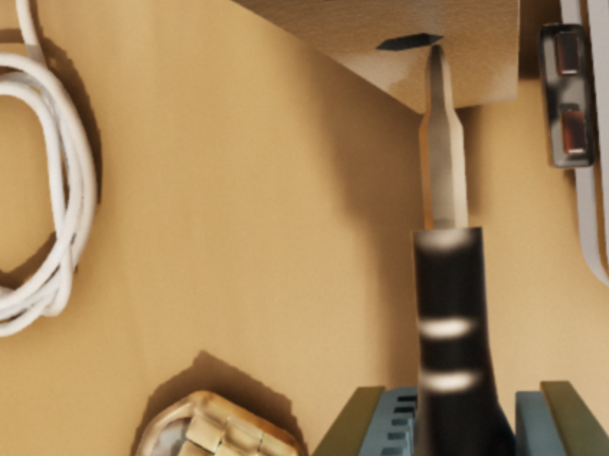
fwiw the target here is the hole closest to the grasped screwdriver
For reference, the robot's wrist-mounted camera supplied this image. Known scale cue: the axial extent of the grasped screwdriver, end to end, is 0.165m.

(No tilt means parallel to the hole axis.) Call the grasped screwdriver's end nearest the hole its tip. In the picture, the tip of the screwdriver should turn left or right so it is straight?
left

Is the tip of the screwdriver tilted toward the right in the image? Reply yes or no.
yes

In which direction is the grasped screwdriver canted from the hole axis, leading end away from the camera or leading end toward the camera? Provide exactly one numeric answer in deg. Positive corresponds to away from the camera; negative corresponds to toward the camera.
1

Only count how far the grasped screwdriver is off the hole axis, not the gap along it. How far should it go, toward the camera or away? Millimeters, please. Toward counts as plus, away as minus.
+2 mm

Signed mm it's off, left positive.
-2 mm

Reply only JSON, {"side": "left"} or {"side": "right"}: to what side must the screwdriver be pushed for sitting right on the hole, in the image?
{"side": "left"}
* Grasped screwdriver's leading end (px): x=435, y=45
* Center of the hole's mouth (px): x=409, y=42
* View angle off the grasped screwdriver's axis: 77°

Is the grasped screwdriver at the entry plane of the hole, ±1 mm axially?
Yes
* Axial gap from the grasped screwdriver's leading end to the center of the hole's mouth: 0 mm
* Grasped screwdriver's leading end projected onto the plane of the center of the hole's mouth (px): x=435, y=43
